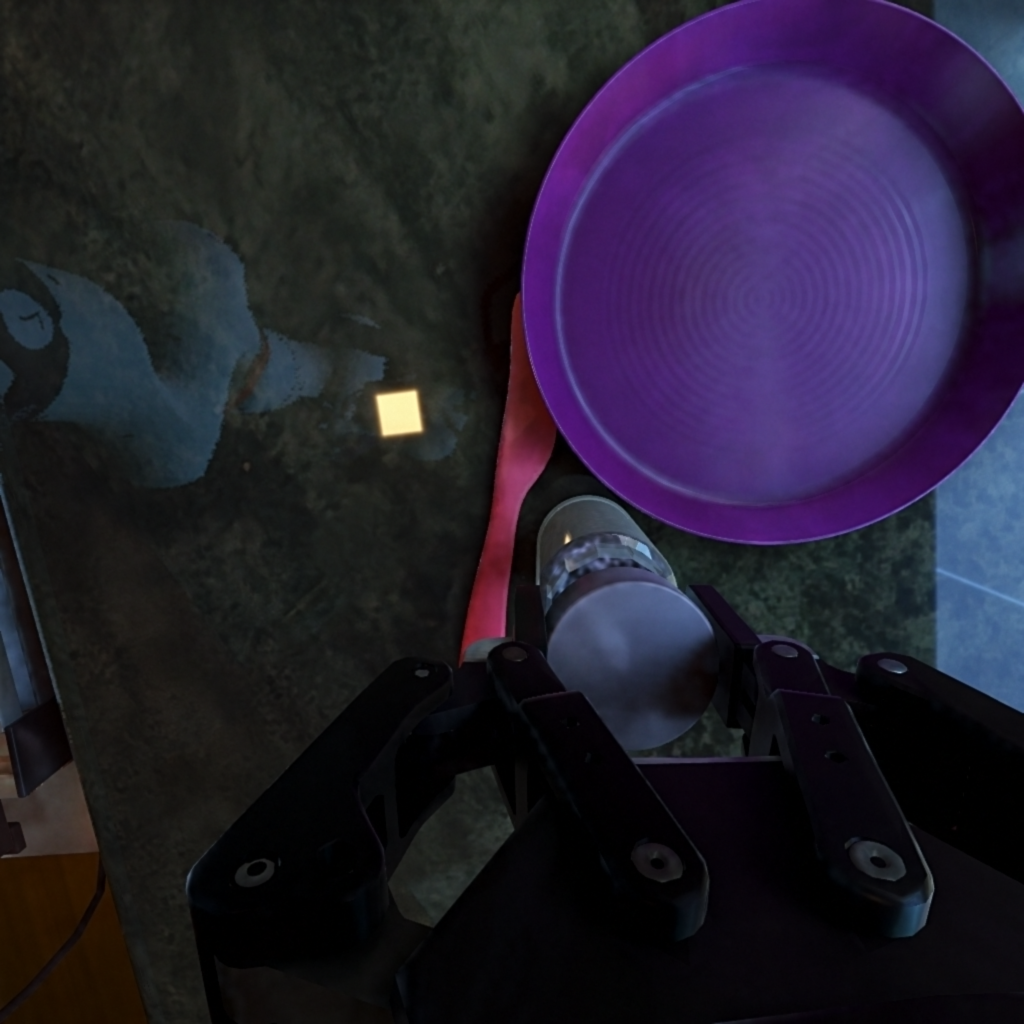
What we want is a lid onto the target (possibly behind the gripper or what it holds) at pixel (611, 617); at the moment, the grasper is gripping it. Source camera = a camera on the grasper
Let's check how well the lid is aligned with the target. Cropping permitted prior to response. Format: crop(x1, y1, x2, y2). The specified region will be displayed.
crop(490, 510, 770, 790)
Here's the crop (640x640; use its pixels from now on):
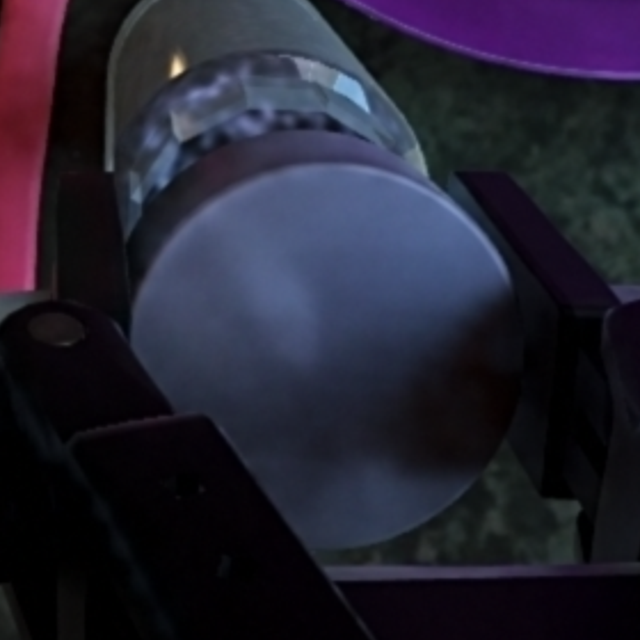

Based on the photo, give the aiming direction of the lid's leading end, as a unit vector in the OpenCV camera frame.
[-0.01, -0.13, 0.99]

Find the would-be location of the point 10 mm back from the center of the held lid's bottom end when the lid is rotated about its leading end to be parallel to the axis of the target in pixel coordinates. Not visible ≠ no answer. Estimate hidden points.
[308, 347]

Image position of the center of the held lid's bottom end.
[296, 310]

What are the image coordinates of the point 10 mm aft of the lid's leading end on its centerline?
[314, 344]

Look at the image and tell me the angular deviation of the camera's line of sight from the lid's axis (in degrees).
23

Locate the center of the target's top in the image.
[278, 245]

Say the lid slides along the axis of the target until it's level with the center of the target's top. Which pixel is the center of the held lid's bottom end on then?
[288, 285]

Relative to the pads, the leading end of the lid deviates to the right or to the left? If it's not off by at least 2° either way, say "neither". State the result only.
neither

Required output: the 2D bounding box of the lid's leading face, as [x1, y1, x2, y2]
[111, 129, 481, 486]

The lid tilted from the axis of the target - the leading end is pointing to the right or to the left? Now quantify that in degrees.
4° left

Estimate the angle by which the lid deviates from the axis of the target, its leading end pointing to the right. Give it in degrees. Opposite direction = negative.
-4

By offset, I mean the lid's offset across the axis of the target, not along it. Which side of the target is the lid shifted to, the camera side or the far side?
The far side, 5.3 mm.

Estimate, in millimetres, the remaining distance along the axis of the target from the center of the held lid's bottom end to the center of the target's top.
7.7 mm
